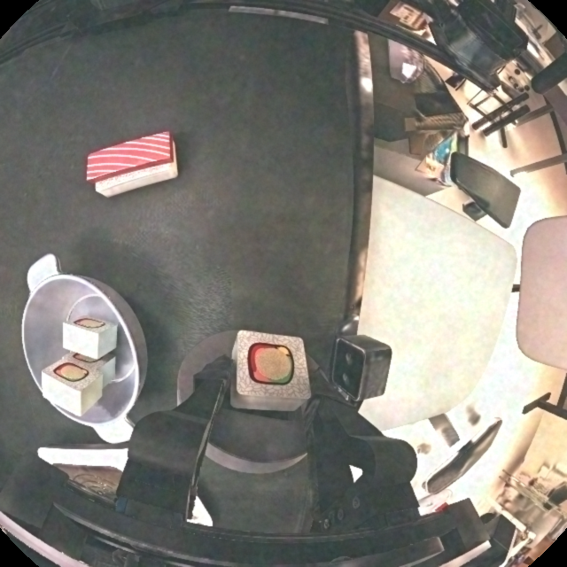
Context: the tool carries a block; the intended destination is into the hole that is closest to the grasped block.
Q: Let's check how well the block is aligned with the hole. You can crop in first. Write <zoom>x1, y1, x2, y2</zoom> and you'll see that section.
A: <zoom>160, 280, 310, 430</zoom>
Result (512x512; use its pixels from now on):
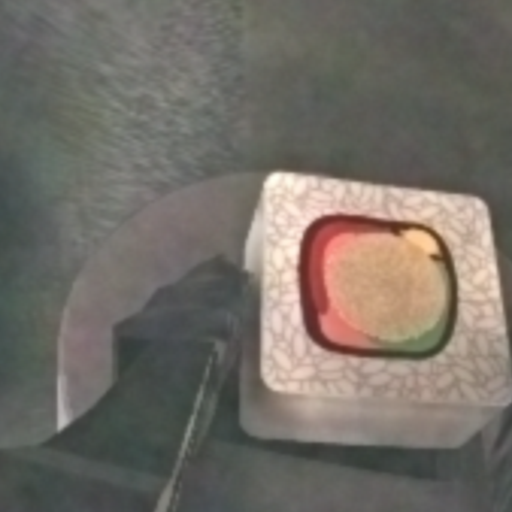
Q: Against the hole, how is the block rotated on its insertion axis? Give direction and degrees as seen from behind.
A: Anticlockwise 8°
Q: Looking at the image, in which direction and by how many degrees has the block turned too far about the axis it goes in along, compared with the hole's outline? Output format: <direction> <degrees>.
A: counterclockwise 8
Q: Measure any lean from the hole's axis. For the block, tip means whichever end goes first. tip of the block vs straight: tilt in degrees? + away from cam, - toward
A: +11°
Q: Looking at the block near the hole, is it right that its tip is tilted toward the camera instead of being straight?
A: No
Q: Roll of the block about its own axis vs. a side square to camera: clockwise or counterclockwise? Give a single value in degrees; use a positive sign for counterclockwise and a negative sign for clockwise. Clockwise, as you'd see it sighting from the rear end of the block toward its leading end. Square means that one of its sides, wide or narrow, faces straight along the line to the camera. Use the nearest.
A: +29
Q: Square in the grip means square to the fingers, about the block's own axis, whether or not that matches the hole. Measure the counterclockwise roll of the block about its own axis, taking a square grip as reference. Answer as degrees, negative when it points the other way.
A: +9
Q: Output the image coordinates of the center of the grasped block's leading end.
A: (351, 342)
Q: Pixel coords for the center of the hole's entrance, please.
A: (341, 361)
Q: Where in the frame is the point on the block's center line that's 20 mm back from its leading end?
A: (384, 289)
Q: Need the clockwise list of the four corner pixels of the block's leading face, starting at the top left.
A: (245, 236), (448, 259), (467, 449), (237, 437)
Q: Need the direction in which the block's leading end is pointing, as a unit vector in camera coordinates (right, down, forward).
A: [-0.30, 0.70, 0.65]
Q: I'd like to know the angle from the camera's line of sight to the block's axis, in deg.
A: 28°
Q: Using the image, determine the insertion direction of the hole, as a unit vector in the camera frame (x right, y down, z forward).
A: [-0.31, 0.81, 0.49]
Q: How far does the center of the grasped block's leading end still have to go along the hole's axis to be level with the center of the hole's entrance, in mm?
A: 5.6 mm
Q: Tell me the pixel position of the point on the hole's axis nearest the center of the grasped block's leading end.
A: (350, 342)
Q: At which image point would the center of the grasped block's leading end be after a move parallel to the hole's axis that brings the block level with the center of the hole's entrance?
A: (343, 360)
